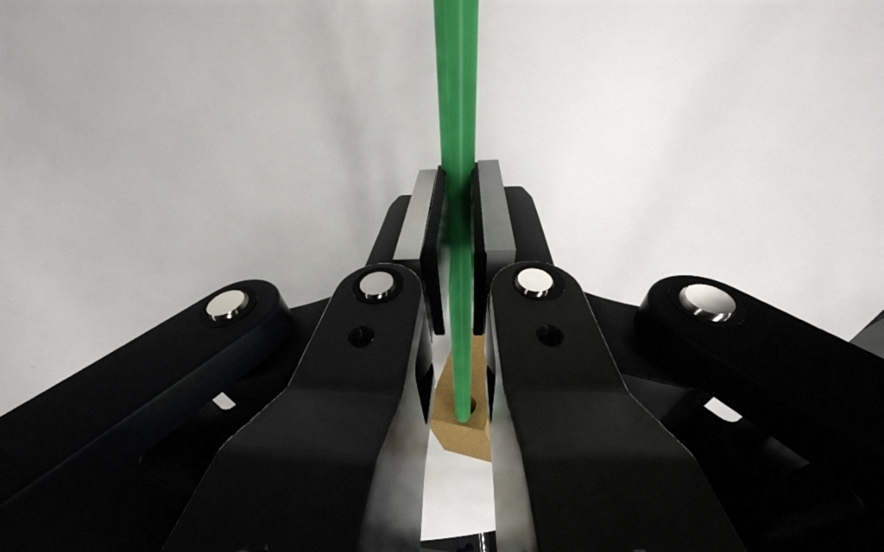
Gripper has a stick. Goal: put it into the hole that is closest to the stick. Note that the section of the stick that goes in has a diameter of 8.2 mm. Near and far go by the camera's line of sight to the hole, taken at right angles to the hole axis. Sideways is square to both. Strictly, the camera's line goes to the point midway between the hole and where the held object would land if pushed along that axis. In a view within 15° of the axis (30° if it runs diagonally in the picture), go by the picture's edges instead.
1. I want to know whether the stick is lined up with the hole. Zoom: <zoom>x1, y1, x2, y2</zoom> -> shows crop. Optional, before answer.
<zoom>420, 360, 520, 460</zoom>
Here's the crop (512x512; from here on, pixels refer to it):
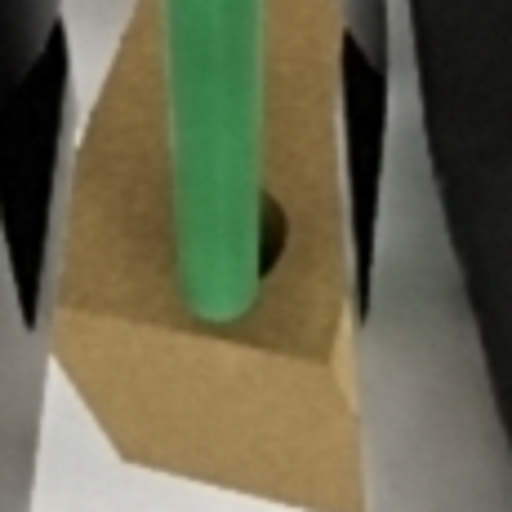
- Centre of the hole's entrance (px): [234, 236]
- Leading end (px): [218, 281]
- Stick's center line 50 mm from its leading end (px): [215, 11]
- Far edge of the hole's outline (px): [211, 193]
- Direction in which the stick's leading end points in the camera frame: [0.05, 0.74, 0.67]
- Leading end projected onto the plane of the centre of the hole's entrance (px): [230, 304]
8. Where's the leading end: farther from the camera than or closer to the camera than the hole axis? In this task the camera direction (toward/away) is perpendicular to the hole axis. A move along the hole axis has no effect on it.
Closer
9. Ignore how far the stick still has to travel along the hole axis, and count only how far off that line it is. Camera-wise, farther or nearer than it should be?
Nearer
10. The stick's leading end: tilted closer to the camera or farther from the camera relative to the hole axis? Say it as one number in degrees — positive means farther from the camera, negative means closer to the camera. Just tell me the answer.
+11
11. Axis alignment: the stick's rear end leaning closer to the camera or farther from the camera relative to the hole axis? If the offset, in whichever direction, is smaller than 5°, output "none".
Closer
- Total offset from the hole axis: 8 mm
